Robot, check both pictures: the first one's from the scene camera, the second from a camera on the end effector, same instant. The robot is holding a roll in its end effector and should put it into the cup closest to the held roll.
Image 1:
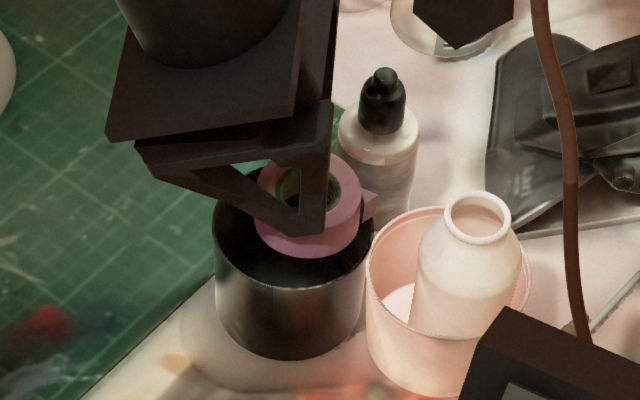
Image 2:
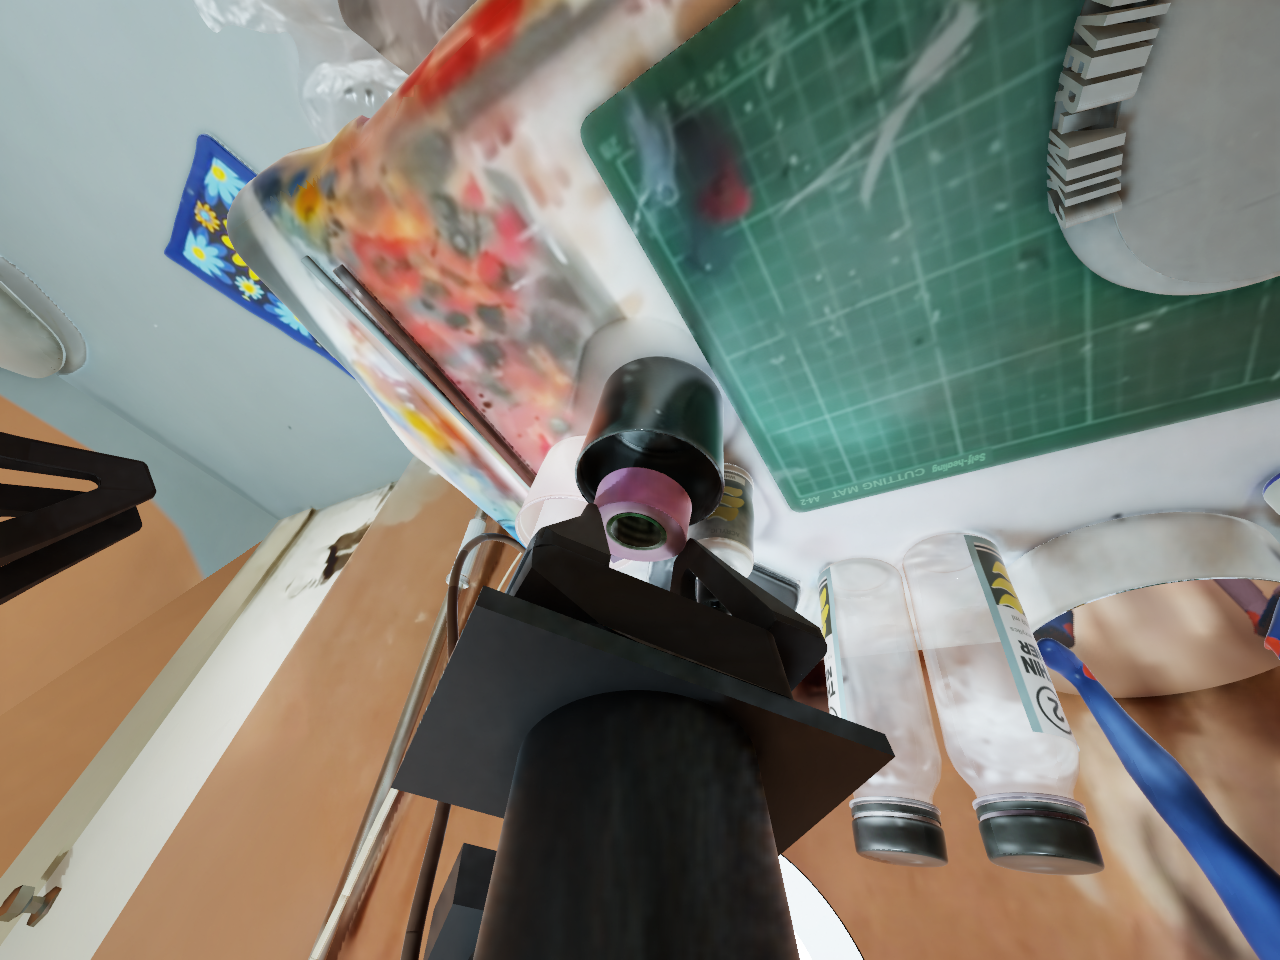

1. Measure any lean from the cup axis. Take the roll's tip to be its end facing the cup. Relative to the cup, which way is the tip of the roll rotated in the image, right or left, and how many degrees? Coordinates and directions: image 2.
Right, 2 degrees

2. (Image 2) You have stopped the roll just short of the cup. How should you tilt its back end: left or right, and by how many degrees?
Right, 2°

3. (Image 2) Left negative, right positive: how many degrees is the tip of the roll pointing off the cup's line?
2°

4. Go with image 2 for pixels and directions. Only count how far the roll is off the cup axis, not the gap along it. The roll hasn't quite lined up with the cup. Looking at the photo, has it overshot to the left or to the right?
It has overshot to the left.

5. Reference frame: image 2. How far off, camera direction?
5 mm too far from the camera.

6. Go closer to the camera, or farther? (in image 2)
Closer.

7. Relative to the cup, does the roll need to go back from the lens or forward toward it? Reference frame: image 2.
Forward toward the lens, 5 mm.
